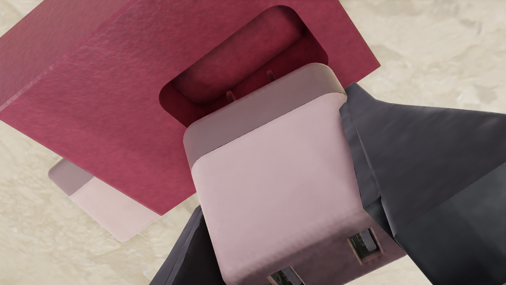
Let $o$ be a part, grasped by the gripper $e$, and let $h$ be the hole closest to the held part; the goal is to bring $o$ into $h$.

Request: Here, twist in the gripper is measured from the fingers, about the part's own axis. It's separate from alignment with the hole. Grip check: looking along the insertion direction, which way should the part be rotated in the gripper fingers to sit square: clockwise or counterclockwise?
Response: Counterclockwise
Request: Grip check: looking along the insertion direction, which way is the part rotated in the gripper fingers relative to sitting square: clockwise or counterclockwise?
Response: Clockwise
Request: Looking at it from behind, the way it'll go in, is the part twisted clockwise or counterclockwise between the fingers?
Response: clockwise
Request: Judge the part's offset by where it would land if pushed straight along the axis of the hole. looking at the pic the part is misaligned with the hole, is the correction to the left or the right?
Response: to the left
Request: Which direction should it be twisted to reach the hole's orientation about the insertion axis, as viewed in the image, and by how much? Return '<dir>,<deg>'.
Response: counterclockwise,11
